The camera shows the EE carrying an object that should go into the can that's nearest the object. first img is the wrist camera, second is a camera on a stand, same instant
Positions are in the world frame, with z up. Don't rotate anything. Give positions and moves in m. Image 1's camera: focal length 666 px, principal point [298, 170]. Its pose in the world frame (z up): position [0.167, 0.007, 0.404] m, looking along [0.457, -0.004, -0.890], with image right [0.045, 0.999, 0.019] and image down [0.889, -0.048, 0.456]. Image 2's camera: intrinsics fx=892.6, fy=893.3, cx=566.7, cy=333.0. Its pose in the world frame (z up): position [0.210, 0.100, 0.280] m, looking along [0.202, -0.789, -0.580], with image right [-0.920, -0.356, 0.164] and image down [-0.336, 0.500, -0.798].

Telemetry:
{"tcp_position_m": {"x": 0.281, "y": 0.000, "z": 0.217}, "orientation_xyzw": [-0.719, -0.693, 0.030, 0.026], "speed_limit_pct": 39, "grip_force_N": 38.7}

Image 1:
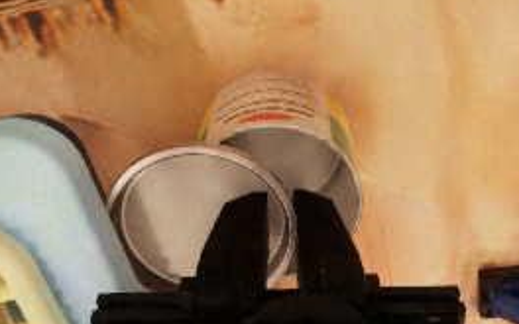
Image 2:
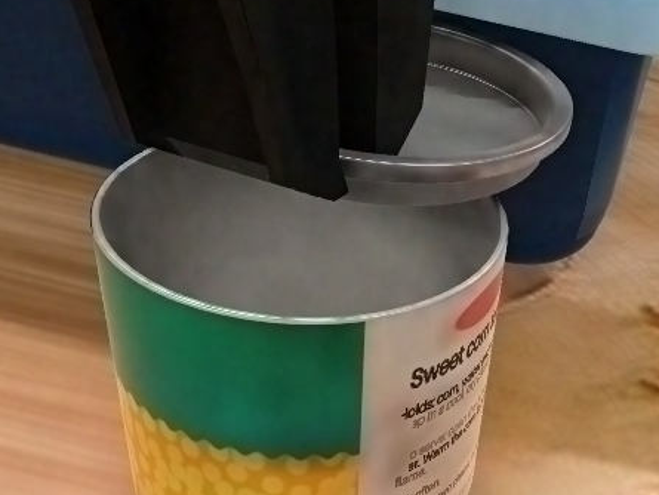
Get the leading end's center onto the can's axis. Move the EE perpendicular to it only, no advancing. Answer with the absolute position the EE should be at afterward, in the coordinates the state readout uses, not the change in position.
{"x": 0.280, "y": 0.023, "z": 0.217}
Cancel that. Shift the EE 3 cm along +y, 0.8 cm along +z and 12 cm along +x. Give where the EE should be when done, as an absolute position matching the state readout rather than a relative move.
{"x": 0.401, "y": 0.030, "z": 0.225}
